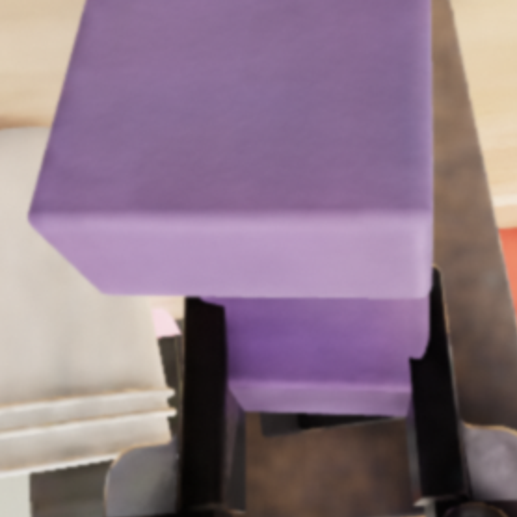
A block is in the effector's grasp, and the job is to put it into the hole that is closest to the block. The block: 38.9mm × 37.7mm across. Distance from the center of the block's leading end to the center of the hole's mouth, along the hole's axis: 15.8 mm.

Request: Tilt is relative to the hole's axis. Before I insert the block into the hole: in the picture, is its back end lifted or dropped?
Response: Lifted
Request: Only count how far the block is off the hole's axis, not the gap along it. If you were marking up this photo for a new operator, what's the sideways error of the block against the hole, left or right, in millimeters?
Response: Right, 3 mm
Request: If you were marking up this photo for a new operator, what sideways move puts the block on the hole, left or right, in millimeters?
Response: Left, 3 mm
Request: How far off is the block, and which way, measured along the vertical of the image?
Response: 2 mm toward the top
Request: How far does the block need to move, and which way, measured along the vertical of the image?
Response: 2 mm toward the bottom
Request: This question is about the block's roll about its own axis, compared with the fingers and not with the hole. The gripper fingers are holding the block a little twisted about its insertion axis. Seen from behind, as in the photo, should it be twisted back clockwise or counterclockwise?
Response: Counterclockwise
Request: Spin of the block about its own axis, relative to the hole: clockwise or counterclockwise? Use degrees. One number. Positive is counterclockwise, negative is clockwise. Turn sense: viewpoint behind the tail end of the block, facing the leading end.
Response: -8.7
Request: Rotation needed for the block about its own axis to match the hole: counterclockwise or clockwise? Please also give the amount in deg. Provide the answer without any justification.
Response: 8.7 deg counterclockwise
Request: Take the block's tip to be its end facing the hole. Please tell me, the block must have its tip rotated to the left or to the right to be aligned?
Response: To the right.
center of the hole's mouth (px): (337, 327)
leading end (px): (329, 312)
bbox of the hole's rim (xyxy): [240, 216, 447, 438]
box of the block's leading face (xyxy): [220, 221, 429, 418]
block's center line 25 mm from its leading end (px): (310, 258)
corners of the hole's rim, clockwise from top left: (240, 252), (412, 216), (447, 413), (262, 438)
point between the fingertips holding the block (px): (314, 282)
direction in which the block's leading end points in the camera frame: [0.13, 0.45, 0.88]
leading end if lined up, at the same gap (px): (316, 322)
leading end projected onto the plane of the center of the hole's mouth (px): (349, 318)
